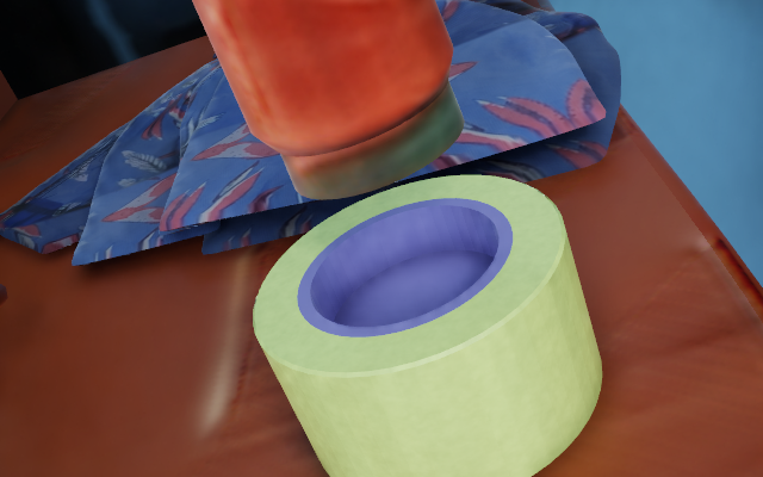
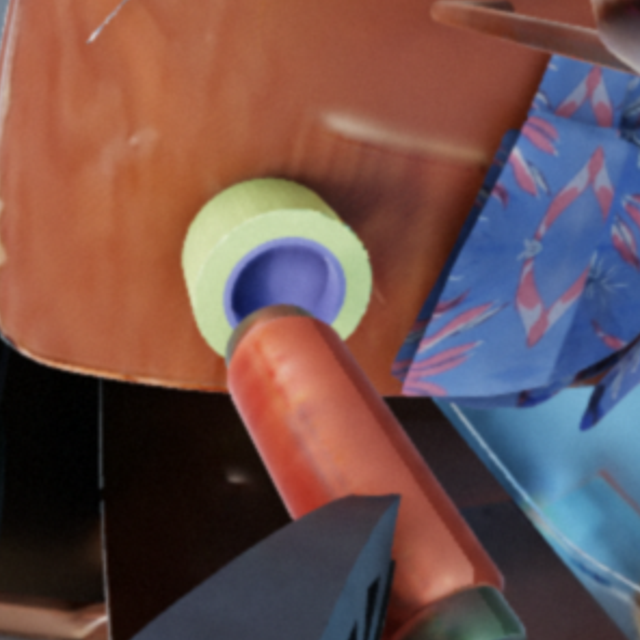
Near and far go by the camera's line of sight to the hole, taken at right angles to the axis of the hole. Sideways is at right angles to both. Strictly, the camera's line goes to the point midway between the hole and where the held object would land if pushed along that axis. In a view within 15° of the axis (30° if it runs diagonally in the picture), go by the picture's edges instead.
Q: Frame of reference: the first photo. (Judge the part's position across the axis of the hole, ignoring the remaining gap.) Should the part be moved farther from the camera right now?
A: Yes

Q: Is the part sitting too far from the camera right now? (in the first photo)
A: No

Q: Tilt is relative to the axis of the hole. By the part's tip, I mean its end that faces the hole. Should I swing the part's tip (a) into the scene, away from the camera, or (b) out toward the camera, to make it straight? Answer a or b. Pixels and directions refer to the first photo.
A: a

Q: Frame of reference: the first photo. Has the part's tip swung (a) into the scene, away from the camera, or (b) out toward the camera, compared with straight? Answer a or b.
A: b

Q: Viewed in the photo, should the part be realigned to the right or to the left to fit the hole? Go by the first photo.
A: Left

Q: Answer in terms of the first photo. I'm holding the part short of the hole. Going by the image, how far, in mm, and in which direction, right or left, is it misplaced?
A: 3.1 mm, right

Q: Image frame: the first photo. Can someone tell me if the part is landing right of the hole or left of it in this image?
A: It's landing right of it.

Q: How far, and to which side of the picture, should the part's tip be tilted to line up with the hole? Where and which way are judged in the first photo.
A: 1.8° to the left

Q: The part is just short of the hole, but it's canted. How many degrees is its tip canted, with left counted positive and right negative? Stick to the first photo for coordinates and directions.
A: -1.8°
